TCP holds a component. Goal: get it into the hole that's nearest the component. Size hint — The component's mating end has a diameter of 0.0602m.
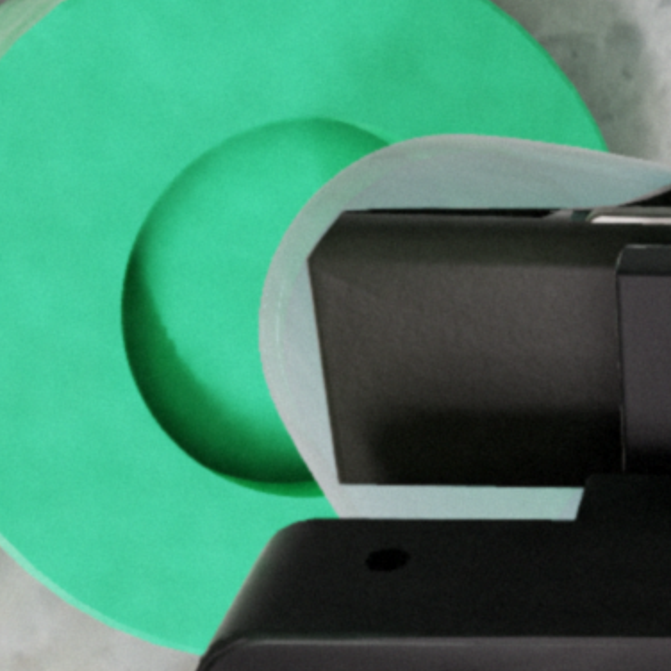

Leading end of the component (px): [434, 310]
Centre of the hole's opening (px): [324, 310]
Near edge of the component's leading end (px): [268, 258]
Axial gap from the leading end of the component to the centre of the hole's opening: 20.4 mm
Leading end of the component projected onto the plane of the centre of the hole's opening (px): [380, 294]
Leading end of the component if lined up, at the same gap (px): [376, 328]
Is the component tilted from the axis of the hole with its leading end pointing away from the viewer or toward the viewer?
Toward
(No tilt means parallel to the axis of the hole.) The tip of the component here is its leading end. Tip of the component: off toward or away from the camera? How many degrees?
Toward, 5°
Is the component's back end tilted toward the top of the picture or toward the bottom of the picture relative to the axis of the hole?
Down
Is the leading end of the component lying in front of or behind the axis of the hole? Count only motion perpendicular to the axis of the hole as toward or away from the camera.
Behind
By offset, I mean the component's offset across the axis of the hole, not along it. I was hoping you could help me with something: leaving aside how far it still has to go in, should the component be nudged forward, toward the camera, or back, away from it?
forward
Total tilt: 10°
